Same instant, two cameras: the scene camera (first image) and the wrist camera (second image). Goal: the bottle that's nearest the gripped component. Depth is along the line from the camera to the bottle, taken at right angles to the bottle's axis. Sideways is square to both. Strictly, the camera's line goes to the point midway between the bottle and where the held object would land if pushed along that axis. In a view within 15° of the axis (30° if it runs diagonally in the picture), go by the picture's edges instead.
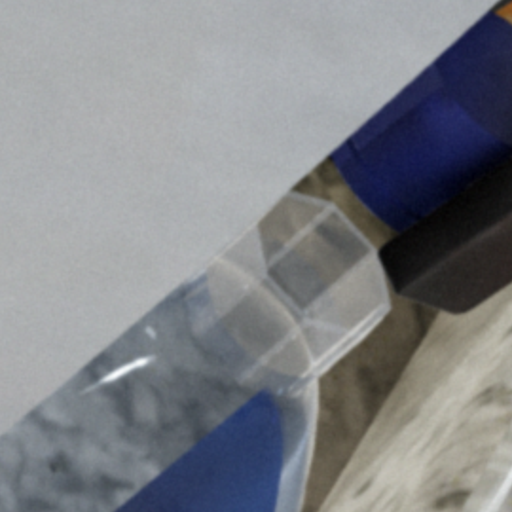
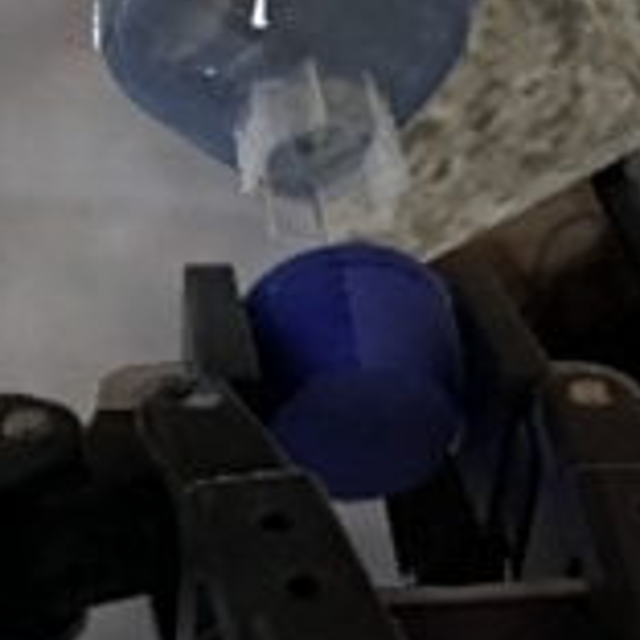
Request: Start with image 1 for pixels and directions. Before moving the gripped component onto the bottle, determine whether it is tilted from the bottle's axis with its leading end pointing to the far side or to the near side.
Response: near side
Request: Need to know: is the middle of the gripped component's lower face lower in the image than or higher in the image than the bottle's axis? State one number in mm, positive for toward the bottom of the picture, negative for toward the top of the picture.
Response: -3.4
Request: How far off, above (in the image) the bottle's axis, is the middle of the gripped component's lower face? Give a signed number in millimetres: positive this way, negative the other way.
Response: 3.4
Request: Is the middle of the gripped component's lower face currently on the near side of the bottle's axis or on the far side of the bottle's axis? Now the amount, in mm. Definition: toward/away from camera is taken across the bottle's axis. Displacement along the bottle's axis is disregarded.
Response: near side, 4.0 mm
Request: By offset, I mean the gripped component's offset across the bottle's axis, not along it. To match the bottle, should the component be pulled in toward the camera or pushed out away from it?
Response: Pushed out
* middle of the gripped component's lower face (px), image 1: (401, 160)
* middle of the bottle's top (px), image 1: (321, 263)
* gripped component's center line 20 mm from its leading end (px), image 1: (491, 82)
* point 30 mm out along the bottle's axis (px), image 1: (445, 153)
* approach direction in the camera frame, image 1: [-0.58, 0.52, 0.63]
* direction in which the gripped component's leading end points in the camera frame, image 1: [-0.61, 0.53, 0.59]
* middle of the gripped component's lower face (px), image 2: (341, 328)
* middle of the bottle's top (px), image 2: (328, 186)
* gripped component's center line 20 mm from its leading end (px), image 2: (361, 430)
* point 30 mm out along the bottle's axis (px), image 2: (357, 318)
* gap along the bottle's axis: 26.5 mm
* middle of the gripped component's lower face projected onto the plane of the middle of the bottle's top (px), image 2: (318, 212)
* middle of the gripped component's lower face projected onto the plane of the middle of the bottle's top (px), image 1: (293, 257)
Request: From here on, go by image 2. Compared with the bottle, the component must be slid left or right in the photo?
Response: Right
